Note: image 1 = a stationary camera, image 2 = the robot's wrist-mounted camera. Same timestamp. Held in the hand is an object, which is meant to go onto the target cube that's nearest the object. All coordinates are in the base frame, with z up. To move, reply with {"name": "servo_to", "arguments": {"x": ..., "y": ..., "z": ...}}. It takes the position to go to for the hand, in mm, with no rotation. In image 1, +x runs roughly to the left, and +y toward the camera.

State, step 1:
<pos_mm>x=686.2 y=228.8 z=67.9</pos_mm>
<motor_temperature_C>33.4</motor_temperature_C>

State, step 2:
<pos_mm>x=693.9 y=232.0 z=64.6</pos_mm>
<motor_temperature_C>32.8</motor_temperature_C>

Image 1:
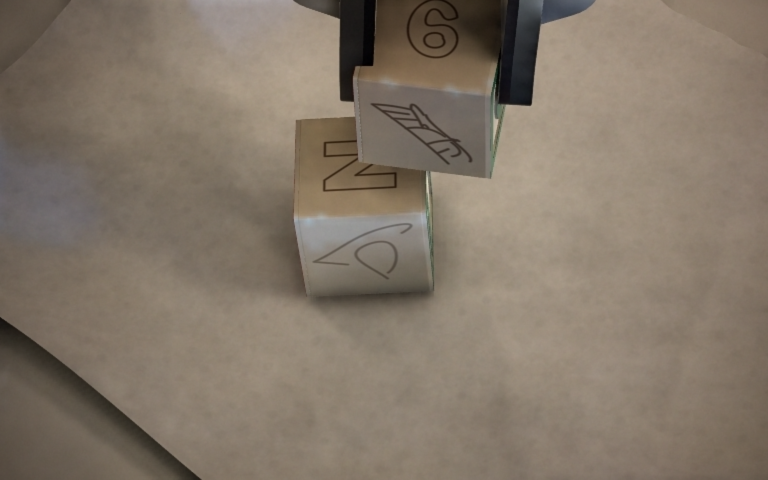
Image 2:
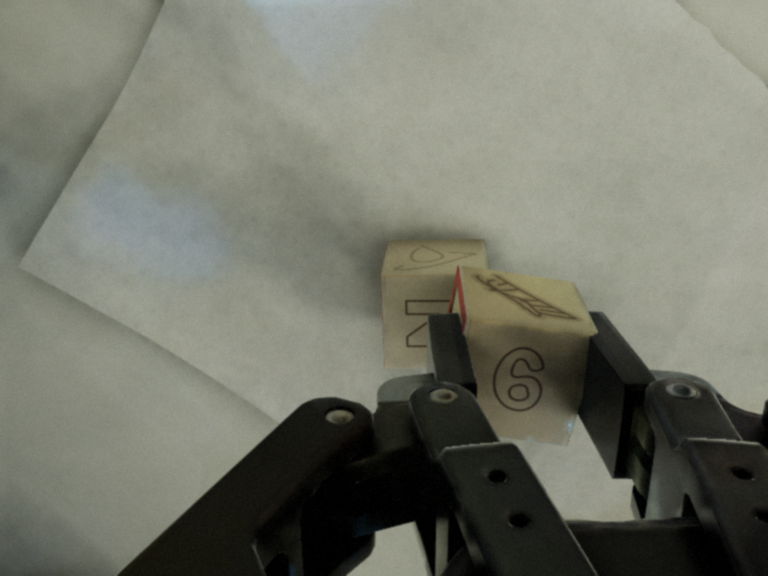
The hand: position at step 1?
x=686.2 y=228.8 z=67.9

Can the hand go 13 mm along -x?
{"name": "servo_to", "arguments": {"x": 680.9, "y": 232.0, "z": 64.6}}
